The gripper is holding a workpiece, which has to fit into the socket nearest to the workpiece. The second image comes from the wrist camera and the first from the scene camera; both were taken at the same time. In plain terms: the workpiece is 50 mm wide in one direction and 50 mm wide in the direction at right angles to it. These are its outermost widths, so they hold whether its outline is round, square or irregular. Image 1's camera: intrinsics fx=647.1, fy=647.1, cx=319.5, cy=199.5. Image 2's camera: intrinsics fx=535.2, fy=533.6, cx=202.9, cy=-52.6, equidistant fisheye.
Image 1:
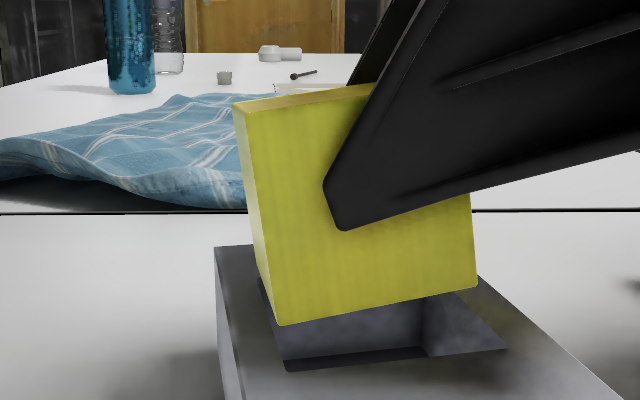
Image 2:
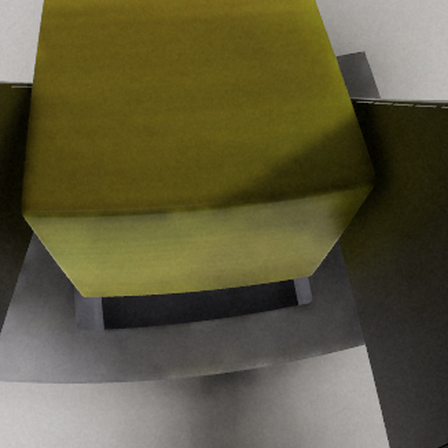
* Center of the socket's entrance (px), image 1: [368, 308]
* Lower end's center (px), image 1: [355, 275]
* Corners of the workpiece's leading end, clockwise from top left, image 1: [256, 266], [411, 237], [479, 287], [278, 328]
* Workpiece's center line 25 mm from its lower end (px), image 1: [344, 187]
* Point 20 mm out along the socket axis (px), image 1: [370, 240]
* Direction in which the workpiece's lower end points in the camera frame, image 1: [0.13, 0.97, 0.22]
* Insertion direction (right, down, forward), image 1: [-0.01, 0.96, 0.28]
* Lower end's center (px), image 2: [187, 191]
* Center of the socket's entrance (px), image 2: [179, 214]
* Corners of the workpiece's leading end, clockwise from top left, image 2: [83, 110], [272, 97], [313, 276], [81, 298]
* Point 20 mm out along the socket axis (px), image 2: [170, 192]
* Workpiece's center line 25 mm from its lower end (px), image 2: [186, 140]
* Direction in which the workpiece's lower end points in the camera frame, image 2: [-0.02, 0.77, 0.64]
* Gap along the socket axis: 9 mm
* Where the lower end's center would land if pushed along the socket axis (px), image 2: [190, 201]
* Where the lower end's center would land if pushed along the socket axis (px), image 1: [354, 305]
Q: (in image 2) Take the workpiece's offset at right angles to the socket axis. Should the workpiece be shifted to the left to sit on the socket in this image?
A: Yes
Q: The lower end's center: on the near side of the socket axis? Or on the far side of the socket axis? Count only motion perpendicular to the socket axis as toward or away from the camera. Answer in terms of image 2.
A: Far side
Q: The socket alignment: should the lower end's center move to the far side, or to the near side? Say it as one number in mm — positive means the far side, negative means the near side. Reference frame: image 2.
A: -2
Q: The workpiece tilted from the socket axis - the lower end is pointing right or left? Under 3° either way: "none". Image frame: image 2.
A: Left
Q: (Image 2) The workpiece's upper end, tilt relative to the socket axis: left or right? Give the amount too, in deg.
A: 6.6° right
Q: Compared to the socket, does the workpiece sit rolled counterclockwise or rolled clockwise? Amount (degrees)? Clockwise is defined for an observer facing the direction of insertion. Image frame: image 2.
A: 1.2° clockwise
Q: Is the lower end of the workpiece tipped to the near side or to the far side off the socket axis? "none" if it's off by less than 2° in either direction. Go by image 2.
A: Near side
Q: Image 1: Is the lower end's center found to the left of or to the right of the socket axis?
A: Left
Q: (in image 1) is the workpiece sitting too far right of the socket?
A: no
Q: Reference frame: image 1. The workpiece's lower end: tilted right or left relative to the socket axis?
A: Right
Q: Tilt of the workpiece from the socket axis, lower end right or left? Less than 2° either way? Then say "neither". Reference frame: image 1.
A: Right
